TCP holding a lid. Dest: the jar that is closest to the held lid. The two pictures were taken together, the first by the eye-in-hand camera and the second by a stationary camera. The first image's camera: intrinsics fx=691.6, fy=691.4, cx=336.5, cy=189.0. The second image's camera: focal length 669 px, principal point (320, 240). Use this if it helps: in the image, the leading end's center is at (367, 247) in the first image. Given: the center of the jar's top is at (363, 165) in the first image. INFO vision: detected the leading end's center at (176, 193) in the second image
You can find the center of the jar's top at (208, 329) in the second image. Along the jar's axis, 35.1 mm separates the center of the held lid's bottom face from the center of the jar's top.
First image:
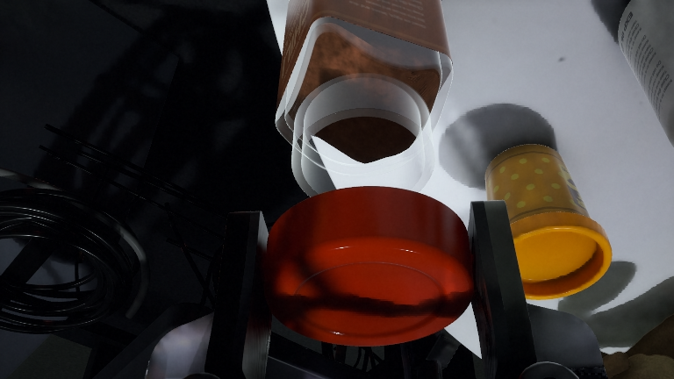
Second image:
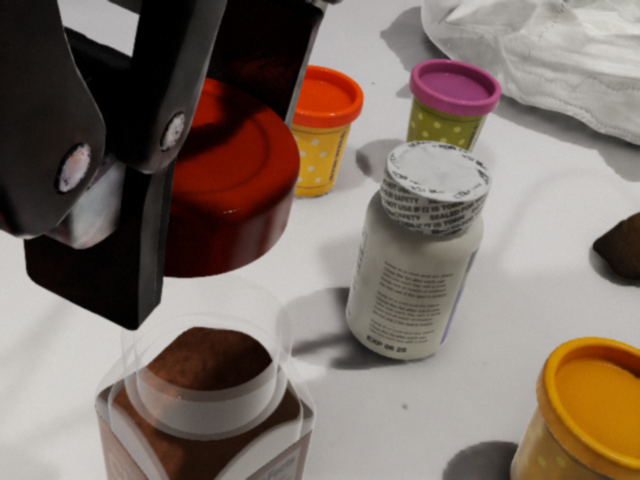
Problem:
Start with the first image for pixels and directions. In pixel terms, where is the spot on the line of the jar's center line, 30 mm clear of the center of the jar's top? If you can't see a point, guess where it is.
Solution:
(365, 252)
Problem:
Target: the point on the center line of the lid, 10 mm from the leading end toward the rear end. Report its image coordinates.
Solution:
(368, 286)
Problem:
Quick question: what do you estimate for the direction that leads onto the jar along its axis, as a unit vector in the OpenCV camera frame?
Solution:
[0.01, -0.71, 0.70]
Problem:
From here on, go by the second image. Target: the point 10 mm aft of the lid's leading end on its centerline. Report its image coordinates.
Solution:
(181, 152)
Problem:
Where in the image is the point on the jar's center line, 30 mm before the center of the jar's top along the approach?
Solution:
(211, 228)
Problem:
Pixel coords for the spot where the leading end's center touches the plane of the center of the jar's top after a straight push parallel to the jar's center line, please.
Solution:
(178, 314)
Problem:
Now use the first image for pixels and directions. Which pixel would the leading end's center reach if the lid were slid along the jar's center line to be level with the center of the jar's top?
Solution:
(364, 142)
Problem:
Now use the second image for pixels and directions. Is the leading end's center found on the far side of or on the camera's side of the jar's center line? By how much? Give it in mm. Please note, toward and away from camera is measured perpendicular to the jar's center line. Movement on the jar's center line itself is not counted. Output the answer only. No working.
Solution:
Far side, 4.5 mm
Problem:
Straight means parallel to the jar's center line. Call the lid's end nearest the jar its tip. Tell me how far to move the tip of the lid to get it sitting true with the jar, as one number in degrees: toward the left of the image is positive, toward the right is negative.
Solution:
-6°
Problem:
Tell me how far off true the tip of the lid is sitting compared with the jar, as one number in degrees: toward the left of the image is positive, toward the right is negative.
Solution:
6°
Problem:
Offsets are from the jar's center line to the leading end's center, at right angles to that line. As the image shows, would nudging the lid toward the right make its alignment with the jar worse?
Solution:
No
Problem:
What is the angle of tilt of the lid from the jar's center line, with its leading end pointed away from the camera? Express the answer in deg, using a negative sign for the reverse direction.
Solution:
+3
